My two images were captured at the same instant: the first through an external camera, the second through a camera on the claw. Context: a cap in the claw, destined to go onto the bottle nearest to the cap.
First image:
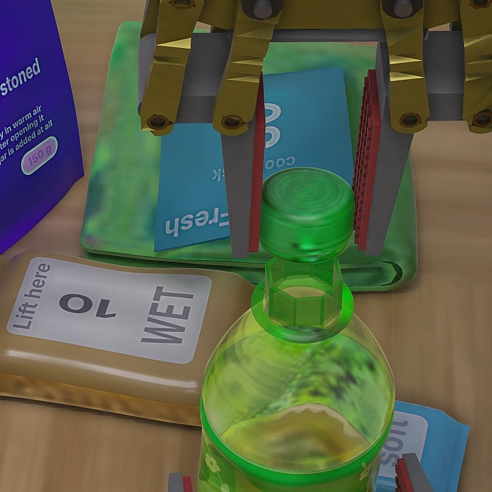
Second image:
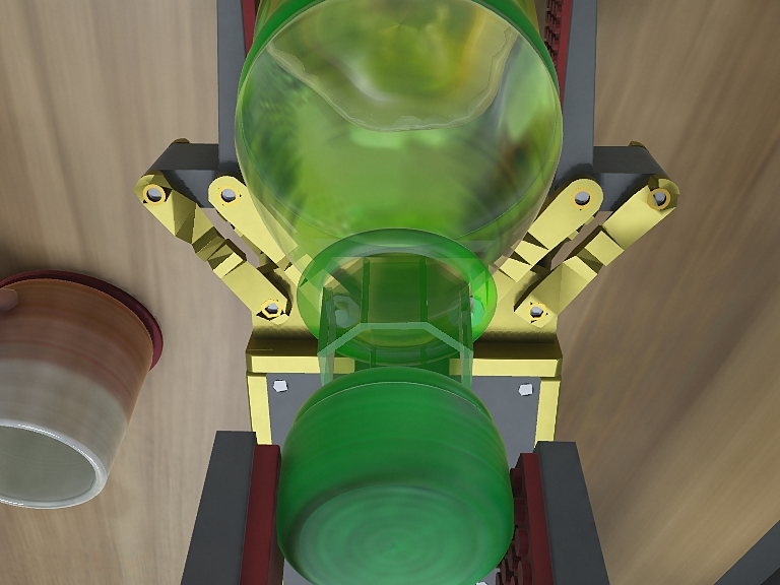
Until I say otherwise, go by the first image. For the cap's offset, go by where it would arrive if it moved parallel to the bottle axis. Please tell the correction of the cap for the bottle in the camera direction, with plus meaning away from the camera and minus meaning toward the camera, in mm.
-2.2 mm
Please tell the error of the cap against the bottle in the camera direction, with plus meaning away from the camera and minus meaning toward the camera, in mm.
+2.2 mm
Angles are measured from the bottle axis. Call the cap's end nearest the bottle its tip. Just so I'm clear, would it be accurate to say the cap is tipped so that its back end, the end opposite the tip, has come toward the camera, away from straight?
No
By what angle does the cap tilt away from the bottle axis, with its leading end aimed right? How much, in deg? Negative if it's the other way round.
0
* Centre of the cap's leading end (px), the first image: (303, 237)
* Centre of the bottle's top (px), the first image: (304, 272)
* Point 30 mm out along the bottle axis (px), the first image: (307, 203)
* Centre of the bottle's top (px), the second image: (396, 372)
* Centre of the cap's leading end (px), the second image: (393, 440)
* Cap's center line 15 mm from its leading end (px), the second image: (394, 531)
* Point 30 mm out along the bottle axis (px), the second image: (394, 563)
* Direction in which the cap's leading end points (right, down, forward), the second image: [-0.01, -0.60, 0.80]
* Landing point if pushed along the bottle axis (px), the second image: (394, 363)
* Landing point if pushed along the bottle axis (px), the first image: (302, 267)
